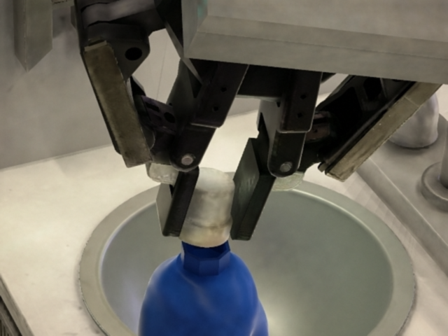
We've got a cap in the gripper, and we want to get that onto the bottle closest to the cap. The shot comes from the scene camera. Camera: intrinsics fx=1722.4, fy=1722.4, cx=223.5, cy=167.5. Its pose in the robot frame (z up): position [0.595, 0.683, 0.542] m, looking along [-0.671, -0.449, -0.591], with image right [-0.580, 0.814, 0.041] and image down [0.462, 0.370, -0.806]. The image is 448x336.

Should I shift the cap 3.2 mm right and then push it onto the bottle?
Not yet. Swing the cap's tail end 11 degrees left and 3 degrees towards the camera, pivoting on its leading end. Then make that move, and push it straight on.

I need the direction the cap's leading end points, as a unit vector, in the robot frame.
[0.15, -0.13, -0.98]

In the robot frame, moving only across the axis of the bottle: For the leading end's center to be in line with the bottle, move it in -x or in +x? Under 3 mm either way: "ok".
ok

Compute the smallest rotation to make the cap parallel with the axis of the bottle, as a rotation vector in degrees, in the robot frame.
[7, 9, 0]

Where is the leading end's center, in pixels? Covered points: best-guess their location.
x=198, y=228

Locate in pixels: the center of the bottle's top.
x=205, y=245

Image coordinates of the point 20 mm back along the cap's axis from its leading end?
x=209, y=188

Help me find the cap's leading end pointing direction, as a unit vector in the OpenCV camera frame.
[-0.23, 0.81, 0.53]

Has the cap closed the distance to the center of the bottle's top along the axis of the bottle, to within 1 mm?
No

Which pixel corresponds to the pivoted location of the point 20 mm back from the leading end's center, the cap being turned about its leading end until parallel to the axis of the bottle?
x=200, y=188

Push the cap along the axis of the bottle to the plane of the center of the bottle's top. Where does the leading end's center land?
x=197, y=245
